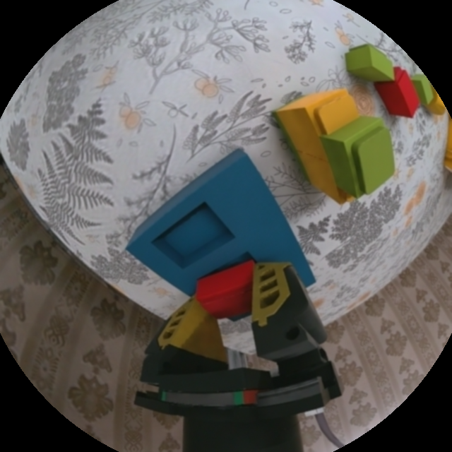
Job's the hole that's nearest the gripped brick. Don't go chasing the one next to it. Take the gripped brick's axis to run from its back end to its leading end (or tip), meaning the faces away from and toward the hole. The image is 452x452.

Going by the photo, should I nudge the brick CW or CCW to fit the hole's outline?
Nudge it 8° CCW.
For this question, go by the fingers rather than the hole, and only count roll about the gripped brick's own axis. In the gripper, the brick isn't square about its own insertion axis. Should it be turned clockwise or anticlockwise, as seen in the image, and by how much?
anticlockwise, 8°
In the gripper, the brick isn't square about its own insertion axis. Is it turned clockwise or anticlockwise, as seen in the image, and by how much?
clockwise, 8°
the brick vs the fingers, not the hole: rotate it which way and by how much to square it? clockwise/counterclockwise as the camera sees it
counterclockwise, 8°
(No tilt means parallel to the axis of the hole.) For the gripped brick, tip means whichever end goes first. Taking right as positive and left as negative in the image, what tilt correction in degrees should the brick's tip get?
-4°
